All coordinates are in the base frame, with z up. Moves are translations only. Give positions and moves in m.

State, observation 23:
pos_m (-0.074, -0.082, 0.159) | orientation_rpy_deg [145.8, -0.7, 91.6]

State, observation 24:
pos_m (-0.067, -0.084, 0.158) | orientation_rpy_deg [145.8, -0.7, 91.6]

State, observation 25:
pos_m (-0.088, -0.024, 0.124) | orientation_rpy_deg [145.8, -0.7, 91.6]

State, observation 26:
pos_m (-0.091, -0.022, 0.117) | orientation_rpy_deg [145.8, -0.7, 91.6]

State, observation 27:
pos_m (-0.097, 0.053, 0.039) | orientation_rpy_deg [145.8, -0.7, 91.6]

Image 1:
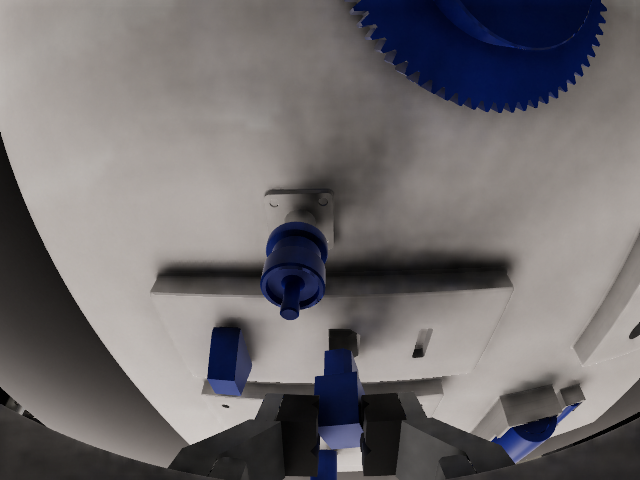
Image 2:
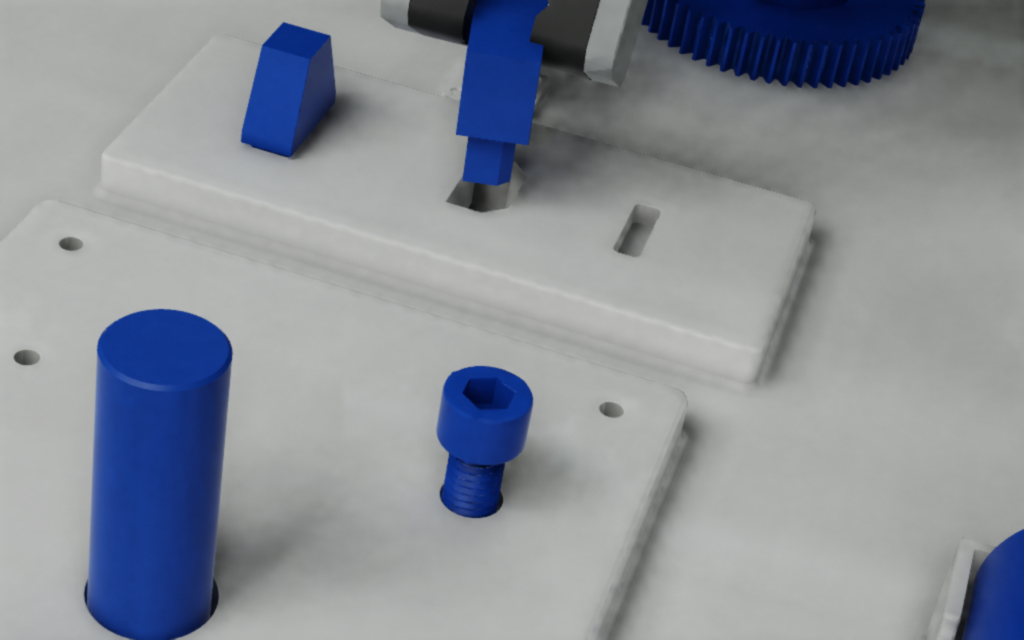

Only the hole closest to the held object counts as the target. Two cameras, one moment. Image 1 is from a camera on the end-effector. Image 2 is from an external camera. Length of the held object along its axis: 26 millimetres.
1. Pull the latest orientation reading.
[145.8, -0.7, 91.6]
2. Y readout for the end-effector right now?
0.053 m
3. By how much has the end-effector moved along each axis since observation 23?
(-0.023, 0.135, -0.120)
